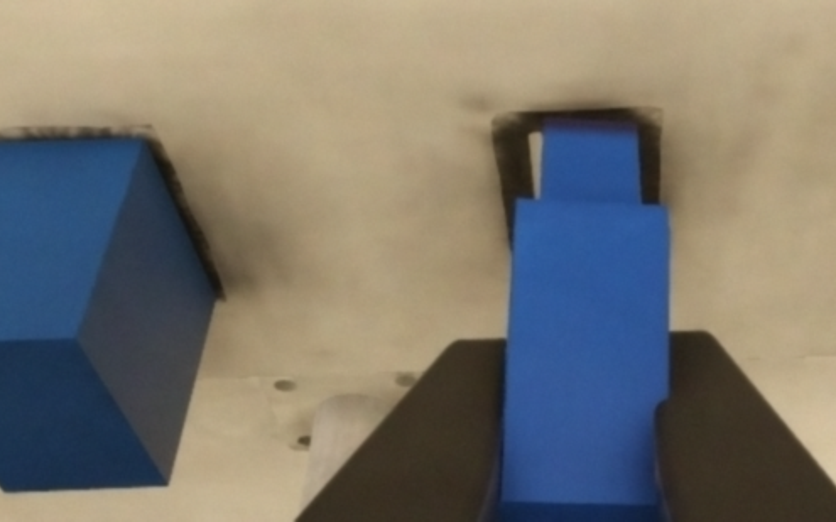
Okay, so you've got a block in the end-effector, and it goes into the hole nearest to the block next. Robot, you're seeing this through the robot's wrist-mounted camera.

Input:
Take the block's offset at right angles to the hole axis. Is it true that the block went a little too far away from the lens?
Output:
No
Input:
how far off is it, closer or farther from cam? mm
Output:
closer, 4.7 mm
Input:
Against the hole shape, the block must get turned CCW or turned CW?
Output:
CCW
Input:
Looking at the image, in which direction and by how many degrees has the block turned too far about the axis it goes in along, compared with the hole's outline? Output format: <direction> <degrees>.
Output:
clockwise 6
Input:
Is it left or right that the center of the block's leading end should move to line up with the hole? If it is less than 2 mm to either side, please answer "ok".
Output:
ok
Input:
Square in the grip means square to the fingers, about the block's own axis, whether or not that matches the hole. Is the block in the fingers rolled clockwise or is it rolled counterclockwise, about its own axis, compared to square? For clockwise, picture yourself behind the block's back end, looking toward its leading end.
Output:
Clockwise
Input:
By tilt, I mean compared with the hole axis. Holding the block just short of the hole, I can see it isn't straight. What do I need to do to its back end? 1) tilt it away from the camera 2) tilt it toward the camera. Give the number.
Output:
1
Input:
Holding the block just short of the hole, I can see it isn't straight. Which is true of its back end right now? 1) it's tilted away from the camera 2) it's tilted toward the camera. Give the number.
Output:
2
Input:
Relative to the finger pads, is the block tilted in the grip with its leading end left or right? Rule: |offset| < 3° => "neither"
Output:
neither
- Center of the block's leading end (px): (580, 219)
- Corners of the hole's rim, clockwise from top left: (525, 132), (629, 129), (630, 277), (541, 280)
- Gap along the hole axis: 4.2 mm
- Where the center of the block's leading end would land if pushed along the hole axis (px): (580, 173)
